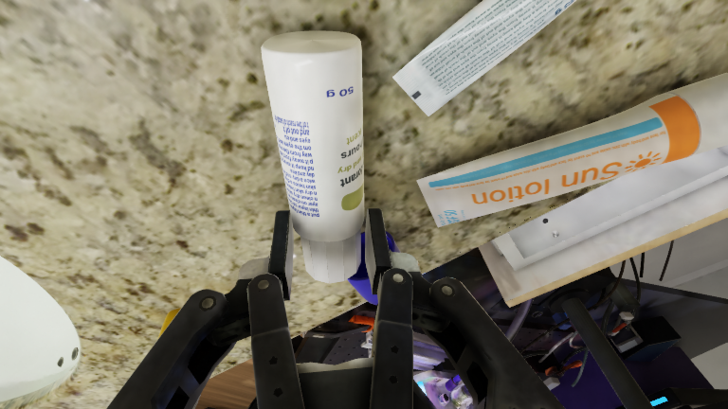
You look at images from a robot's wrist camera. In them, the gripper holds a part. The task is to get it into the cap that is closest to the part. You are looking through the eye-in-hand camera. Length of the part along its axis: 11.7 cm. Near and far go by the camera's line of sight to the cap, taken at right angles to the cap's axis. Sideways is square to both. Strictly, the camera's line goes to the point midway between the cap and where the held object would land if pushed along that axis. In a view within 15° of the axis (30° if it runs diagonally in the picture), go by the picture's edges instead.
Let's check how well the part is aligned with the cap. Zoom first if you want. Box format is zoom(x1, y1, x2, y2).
zoom(110, 30, 480, 400)
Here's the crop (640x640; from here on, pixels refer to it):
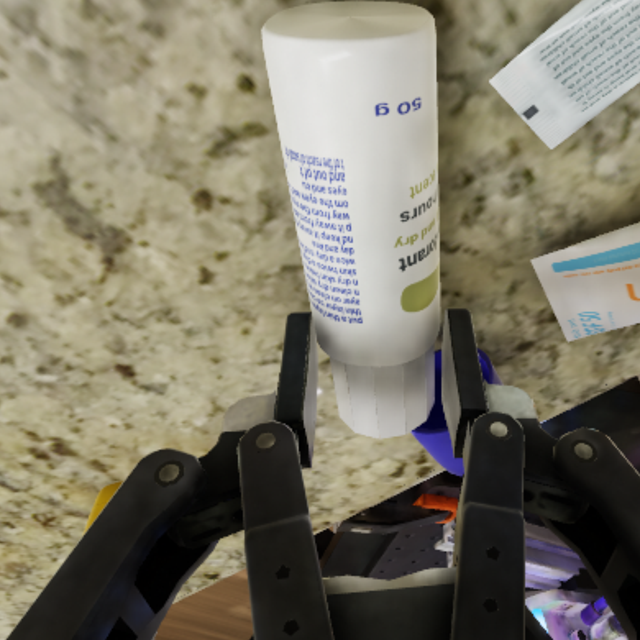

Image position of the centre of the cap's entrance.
(443, 387)

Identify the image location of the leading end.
(386, 399)

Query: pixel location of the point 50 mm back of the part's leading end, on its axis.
(374, 279)

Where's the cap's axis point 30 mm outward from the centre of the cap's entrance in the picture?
(406, 333)

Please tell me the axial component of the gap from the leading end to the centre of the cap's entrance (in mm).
11.7 mm

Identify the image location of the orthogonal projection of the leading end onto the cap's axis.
(430, 367)

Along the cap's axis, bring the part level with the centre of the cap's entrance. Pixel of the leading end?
(401, 418)

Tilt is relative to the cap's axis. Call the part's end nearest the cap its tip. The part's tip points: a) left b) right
a

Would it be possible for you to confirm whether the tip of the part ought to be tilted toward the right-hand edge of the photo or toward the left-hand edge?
It ought to be tilted toward the right-hand edge.
